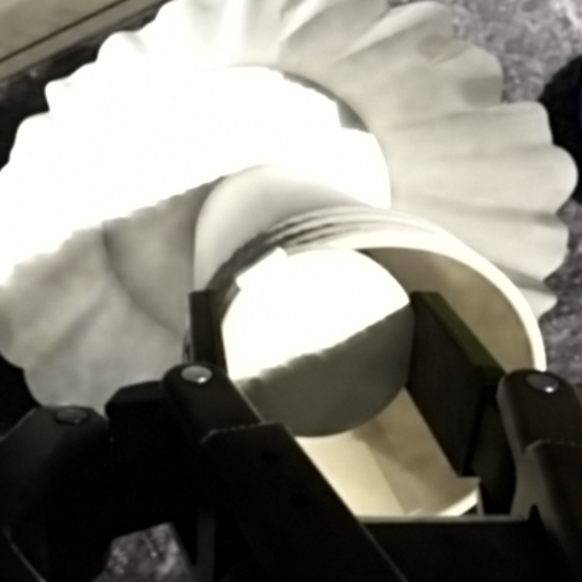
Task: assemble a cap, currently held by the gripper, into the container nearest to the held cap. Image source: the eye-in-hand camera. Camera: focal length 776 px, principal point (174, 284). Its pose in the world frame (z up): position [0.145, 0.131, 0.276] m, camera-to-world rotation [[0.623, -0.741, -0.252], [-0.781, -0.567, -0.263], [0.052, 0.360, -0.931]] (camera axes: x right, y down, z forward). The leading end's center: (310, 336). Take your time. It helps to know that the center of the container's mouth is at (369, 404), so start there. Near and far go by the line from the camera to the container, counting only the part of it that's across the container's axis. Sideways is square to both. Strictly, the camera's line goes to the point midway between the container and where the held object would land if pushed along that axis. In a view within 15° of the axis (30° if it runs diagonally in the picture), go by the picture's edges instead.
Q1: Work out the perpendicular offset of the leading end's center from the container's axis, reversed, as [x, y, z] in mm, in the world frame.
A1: [-5.4, -24.7, 0.0]
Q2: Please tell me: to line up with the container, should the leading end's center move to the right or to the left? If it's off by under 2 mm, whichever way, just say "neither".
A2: right
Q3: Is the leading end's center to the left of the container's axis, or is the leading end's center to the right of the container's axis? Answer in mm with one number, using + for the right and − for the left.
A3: -4.3
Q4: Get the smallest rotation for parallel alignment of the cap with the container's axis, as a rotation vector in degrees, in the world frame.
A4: [3, -1, 0]
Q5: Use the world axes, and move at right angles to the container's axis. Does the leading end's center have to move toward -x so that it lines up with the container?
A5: yes
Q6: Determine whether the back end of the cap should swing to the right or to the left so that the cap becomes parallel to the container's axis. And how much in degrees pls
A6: 0°
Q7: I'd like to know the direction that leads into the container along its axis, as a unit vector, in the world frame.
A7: [0.00, 0.00, -1.00]
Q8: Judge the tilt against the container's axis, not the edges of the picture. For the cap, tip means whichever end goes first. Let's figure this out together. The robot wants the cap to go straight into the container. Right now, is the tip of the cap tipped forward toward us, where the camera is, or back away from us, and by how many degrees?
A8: Back away from us, 3 degrees.
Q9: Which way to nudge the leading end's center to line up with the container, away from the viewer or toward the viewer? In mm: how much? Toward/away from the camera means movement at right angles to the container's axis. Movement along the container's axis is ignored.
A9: away, 25.0 mm
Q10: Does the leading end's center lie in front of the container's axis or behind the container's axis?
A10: in front
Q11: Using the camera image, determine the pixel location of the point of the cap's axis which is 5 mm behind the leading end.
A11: (314, 345)
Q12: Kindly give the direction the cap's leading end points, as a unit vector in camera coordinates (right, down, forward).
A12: [-0.02, -0.32, 0.95]
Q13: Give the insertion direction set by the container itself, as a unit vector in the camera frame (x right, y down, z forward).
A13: [-0.05, -0.36, 0.93]
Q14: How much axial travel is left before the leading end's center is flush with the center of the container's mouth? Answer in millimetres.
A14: 3.2 mm
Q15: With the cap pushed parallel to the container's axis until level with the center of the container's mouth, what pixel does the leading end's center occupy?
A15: (307, 330)
